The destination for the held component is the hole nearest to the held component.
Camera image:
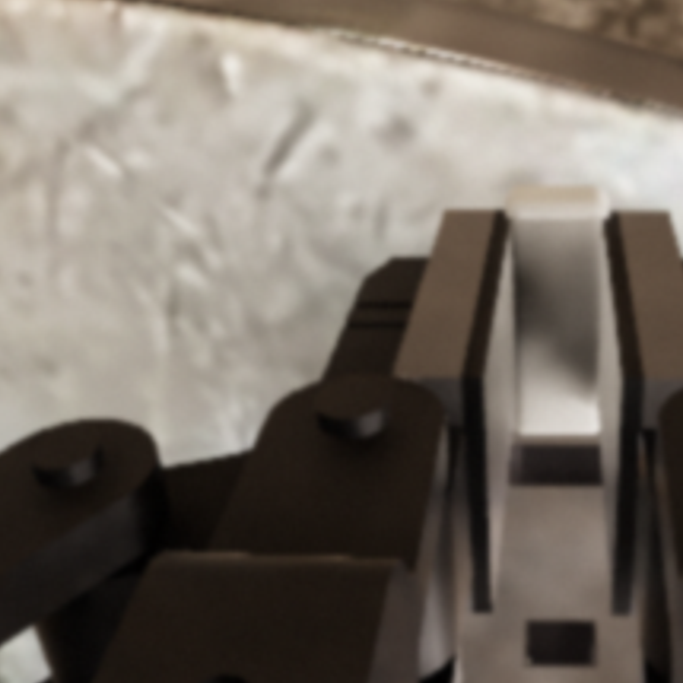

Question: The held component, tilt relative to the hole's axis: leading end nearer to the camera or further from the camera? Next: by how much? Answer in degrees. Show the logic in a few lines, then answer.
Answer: Leading end at (557, 423)
20 mm back along its center line: (557, 265)
If it were straight, that would be at (557, 253)
The difference has a component of 9.8 px nearer to the camera
At about 3.6 px/mm, that's 9.8 / 3.6 = 2.7 mm
Its rear end leans asin(2.7 / 20) = 8° that way, so its leading end points further from the camera
Answer: further, 8°

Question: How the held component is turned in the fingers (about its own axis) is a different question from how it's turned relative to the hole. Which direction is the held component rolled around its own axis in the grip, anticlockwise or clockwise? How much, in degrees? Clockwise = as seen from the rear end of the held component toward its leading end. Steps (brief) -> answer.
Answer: Across its leading end, its midline runs from (512, 422) to (602, 423)
Square in the fingers, that would run from (512, 422) to (602, 423)
So it's rolled about 0°
Answer: 0°

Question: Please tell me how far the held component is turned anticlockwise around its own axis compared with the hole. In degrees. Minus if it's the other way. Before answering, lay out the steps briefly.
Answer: Across its leading end, its midline runs from (512, 422) to (602, 423)
Matched to the hole, that would run from (512, 423) to (602, 423)
So it's rolled about 1° clockwise
Answer: -1

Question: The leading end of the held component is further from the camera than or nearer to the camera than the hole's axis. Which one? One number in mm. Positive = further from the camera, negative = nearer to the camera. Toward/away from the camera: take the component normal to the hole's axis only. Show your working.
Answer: Leading end at (557, 423), hole at (561, 464)
Gap along the axis ≈ 11.0 mm
Pushed straight in, it lands at (556, 505)
Its miss has a component of 40.8 px nearer to the camera
Scale that way ≈ 4.58 px/mm
Offset = 40.8 / 4.58 = 8.9 mm
Answer: -8.9
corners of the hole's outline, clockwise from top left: (508, 445), (613, 445), (616, 485), (505, 484)
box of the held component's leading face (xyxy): [511, 406, 602, 440]
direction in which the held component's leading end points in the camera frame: [0.04, 0.77, 0.64]
